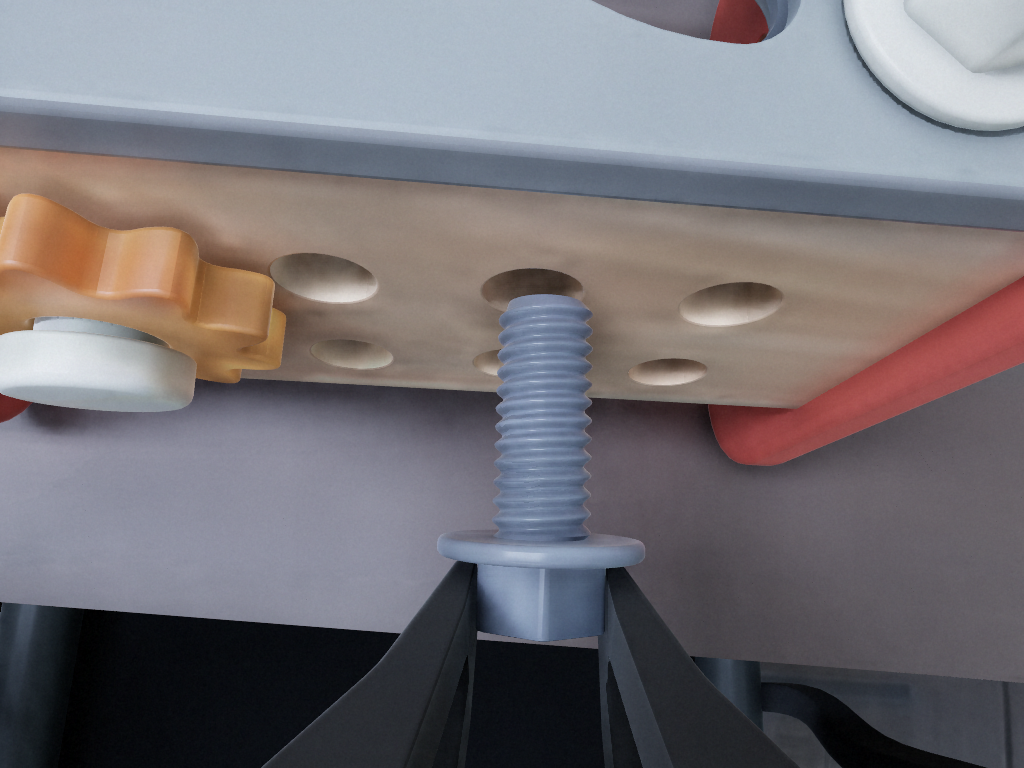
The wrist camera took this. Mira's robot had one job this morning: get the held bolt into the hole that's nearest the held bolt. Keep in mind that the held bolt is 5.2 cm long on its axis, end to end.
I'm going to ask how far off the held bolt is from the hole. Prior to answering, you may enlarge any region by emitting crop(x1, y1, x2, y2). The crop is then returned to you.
crop(380, 210, 810, 640)
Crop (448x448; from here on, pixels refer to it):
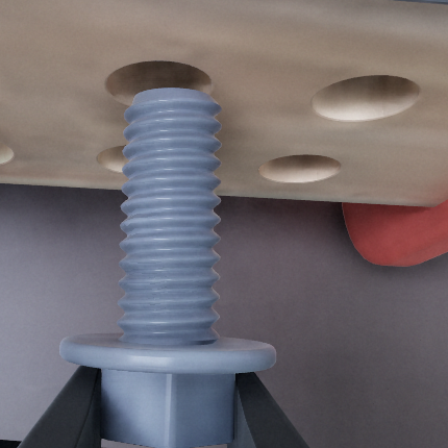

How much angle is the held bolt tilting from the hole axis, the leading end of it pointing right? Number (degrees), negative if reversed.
+1
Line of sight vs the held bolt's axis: 74°
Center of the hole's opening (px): [158, 86]

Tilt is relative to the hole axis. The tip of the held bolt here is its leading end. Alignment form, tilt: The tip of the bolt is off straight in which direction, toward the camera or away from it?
The tip is off straight by 11° toward the camera.

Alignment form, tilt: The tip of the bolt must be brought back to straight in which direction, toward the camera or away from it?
The tip must be brought back 11° away from the camera.
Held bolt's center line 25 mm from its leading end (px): [172, 252]
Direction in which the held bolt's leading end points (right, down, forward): [0.03, -0.99, 0.15]
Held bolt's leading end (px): [175, 98]
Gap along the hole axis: 2.2 mm
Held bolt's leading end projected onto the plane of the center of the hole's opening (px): [176, 86]
